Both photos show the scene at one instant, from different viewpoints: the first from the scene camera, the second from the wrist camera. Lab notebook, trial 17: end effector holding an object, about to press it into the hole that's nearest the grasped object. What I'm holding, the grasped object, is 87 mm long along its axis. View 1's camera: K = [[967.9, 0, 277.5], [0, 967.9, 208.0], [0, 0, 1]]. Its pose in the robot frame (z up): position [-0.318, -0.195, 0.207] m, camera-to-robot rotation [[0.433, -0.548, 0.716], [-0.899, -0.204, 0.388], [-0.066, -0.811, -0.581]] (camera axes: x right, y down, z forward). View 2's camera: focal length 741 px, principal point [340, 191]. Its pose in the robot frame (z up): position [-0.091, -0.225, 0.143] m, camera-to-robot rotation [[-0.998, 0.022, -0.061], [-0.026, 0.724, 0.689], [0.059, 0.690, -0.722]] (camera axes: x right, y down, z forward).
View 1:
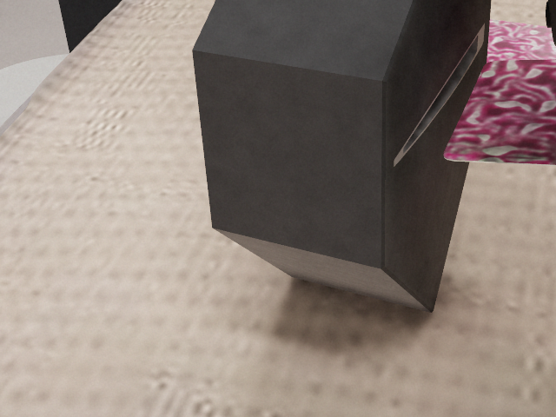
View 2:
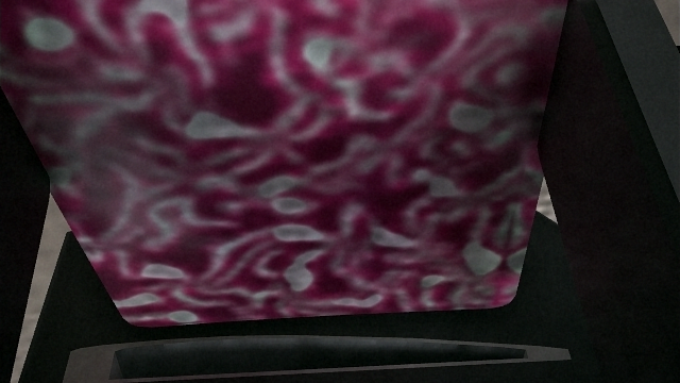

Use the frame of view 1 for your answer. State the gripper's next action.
Swing the object's tail end 8° down in the image, pivoting on its leading end. Then slide it straight in.
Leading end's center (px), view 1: [465, 107]
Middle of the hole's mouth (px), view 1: [443, 96]
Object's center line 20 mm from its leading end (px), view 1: [541, 109]
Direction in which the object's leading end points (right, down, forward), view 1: [-0.92, -0.07, 0.38]
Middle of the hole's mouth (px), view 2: [322, 351]
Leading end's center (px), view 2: [319, 316]
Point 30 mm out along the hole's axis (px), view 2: [324, 216]
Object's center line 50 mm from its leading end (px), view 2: [281, 61]
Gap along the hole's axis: 6 mm
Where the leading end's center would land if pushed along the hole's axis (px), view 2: [319, 339]
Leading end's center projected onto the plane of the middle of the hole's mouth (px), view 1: [443, 103]

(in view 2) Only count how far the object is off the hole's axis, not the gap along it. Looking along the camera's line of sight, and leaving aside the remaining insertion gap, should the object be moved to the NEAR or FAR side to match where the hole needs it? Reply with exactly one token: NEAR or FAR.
NEAR

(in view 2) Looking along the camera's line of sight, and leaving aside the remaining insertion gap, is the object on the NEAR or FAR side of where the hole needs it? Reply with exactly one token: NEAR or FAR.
FAR

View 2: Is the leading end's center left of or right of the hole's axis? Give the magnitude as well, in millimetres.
0 mm

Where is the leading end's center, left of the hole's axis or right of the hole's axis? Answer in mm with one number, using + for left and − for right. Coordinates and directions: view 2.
0
